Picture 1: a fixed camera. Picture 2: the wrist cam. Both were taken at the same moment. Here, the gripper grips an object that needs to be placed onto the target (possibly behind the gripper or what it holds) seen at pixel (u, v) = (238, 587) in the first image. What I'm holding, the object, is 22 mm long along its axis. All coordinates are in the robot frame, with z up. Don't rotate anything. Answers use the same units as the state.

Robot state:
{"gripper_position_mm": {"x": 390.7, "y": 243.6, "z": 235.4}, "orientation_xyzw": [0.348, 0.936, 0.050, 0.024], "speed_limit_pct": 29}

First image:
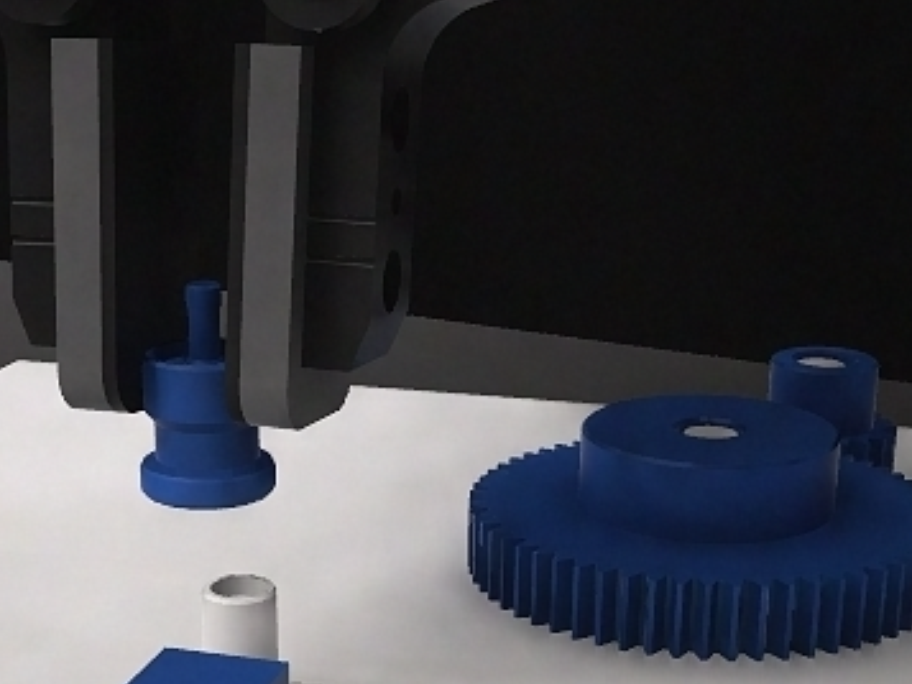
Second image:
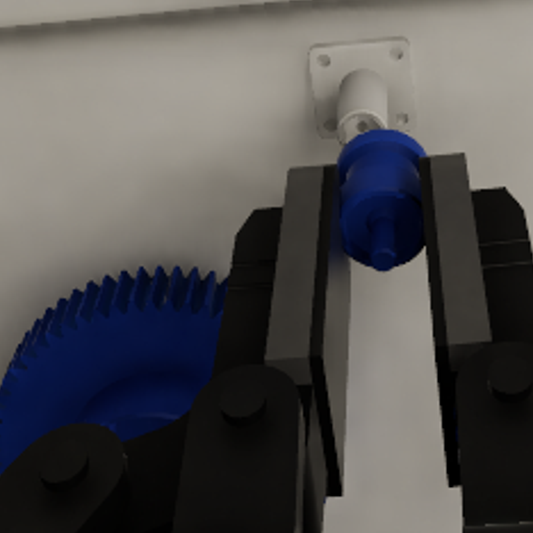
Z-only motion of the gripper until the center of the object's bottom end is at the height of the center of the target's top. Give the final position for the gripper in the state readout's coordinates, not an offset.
{"x": 390.7, "y": 243.6, "z": 224.5}
